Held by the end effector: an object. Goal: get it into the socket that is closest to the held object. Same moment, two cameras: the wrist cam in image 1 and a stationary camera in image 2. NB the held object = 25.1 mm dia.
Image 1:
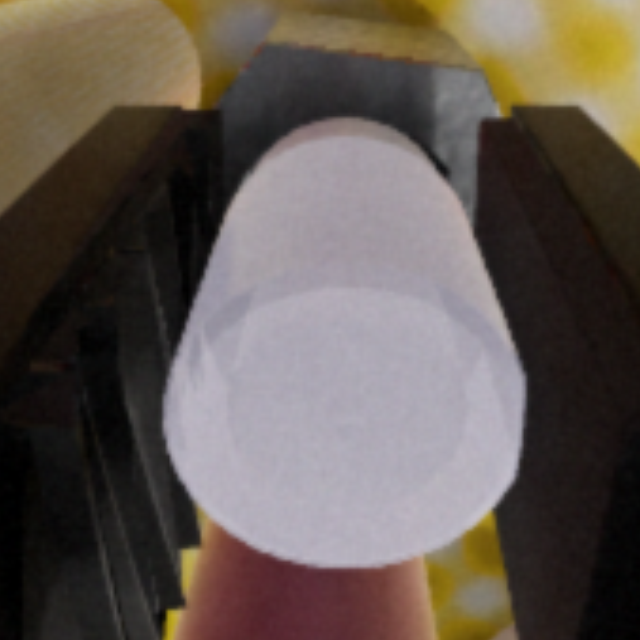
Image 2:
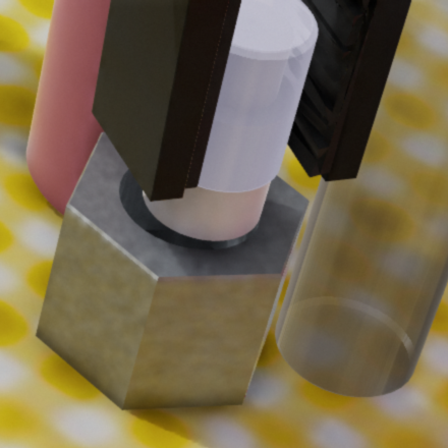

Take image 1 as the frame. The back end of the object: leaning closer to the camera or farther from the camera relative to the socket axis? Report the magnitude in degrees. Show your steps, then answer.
Leading end at (345, 218)
30 mm back along its center line: (346, 338)
If it were straight, that would be at (344, 341)
The difference has a component of 2.5 px closer to the camera
At about 11.0 px/mm, that's 2.5 / 11.0 = 0.2 mm
Its back end leans asin(0.2 / 30) = 0° that way
Final answer: 0°
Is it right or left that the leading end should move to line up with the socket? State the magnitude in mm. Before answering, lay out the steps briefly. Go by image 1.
Leading end at (345, 218), socket at (349, 236)
Gap along the axis ≈ 3.0 mm
Pushed straight in, it lands at (345, 209)
Its miss has a component of 3.5 px left
Scale that way ≈ 8.58 px/mm
Offset = 3.5 / 8.58 = 0.4 mm
Final answer: right, 0.4 mm
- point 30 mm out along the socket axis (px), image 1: (349, 359)
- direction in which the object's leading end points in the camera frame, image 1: [-0.01, -0.24, 0.97]
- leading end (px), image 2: (201, 200)
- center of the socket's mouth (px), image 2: (190, 201)
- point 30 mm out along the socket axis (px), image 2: (223, 79)
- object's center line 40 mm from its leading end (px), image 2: (248, 35)
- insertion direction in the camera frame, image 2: [-0.20, 0.73, 0.65]
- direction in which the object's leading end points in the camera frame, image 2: [-0.20, 0.73, 0.66]
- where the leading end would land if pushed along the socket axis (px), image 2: (198, 212)
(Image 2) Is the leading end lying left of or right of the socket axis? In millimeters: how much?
right, 2.1 mm
